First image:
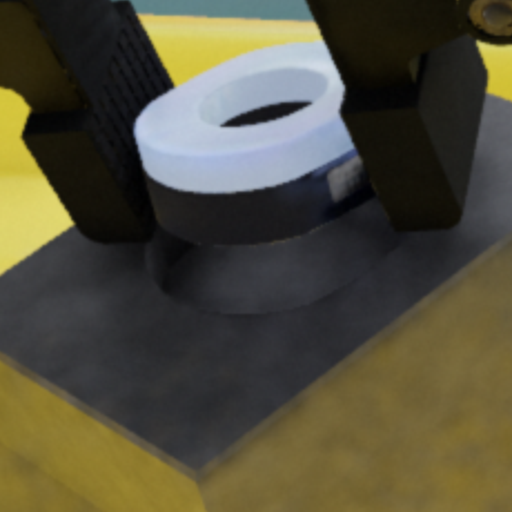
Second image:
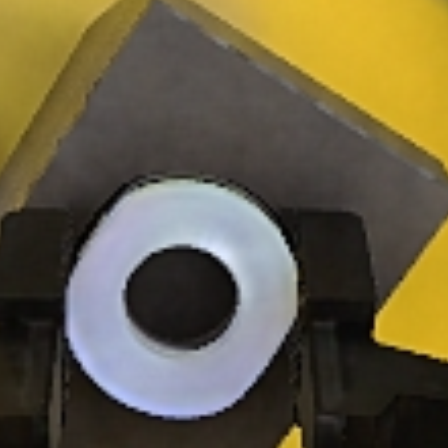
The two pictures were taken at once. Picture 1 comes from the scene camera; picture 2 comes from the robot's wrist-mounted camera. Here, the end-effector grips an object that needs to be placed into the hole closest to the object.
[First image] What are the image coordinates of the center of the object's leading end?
(283, 182)
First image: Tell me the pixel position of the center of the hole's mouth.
(285, 221)
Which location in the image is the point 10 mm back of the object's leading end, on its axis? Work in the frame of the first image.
(262, 95)
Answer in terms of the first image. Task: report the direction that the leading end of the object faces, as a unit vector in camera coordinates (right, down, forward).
[0.26, 0.85, 0.47]
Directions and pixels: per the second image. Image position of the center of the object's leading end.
(180, 284)
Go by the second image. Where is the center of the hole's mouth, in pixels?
(179, 290)
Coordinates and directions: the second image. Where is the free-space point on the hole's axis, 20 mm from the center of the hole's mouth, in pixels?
(185, 355)
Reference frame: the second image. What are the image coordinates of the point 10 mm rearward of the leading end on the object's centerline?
(181, 304)
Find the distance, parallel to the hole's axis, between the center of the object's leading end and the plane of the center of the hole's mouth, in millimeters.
3.5 mm
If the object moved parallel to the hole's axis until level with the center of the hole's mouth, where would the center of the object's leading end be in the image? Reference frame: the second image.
(179, 274)
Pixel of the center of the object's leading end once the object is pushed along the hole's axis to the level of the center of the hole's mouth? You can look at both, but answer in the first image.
(291, 209)
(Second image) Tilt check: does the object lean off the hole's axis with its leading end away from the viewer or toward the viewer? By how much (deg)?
away, 8°
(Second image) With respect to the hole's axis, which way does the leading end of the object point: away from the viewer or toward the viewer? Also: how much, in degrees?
away, 8°
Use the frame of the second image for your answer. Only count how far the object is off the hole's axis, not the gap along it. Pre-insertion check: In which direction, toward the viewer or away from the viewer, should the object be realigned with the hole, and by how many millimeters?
Away from the viewer, 2.1 mm
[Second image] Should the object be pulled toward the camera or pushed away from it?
pushed
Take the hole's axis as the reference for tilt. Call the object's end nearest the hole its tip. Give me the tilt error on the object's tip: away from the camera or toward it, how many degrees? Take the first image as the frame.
Toward the camera, 8°
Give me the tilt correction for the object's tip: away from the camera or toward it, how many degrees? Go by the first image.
Away from the camera, 8°
